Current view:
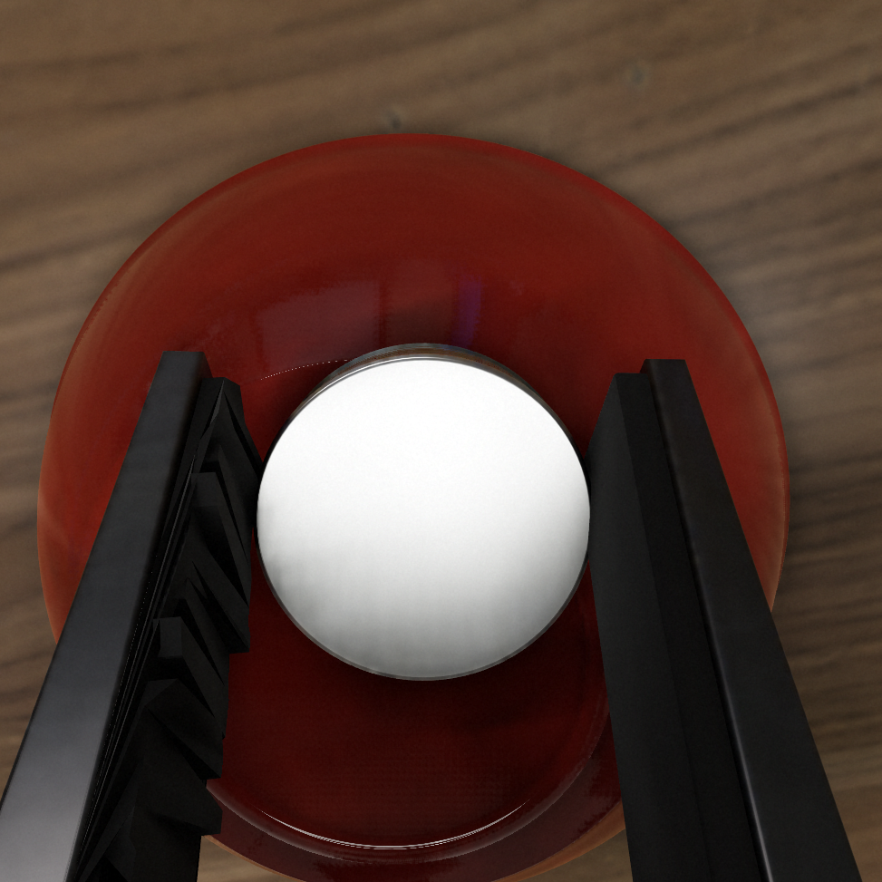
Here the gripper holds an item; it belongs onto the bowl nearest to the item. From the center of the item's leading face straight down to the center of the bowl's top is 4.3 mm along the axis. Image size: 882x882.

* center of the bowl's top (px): (377, 665)
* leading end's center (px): (423, 496)
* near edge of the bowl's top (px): (420, 467)
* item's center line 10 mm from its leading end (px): (423, 520)
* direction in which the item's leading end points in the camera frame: [-0.01, -0.23, 0.97]
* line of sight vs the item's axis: 16°
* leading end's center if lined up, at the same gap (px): (373, 682)
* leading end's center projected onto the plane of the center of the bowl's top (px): (425, 486)
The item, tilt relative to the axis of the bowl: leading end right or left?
left
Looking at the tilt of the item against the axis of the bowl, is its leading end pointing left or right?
left
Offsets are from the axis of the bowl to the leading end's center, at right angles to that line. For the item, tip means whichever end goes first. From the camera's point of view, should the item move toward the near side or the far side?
Toward the far side.
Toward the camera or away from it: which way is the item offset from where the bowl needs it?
Toward
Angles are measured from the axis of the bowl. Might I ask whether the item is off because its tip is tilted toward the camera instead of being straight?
No
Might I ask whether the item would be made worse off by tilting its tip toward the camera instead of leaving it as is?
No
